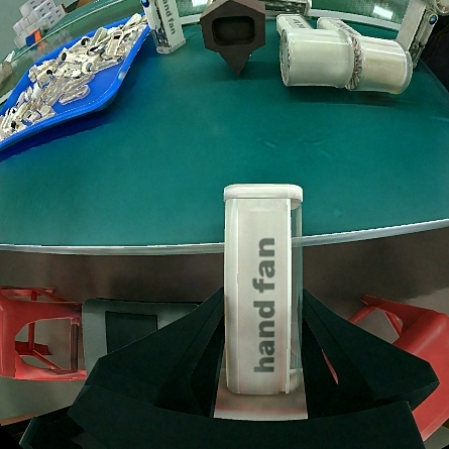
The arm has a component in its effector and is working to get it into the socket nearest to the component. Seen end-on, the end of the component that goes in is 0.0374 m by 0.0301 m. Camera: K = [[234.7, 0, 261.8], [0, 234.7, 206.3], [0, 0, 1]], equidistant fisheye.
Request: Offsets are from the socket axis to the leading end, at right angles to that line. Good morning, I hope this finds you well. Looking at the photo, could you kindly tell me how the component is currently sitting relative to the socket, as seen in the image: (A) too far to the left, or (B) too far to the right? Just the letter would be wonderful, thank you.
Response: B
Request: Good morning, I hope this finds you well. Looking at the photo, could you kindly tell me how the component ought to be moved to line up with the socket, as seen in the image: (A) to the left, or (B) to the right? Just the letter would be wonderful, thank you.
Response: A
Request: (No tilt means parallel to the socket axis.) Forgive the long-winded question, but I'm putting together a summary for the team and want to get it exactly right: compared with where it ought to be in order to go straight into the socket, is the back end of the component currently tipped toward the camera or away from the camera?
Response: Away
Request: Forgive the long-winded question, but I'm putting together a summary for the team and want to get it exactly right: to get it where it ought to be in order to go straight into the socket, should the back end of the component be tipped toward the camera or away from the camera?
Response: Toward
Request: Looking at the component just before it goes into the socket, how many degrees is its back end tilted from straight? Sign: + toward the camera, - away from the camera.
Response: -11.7°
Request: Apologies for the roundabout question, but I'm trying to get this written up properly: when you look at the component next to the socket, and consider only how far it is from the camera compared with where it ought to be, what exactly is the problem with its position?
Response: It's too far from the camera
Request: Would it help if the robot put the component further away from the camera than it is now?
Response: No
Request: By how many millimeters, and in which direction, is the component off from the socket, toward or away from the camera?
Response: 10.8 mm away from the camera
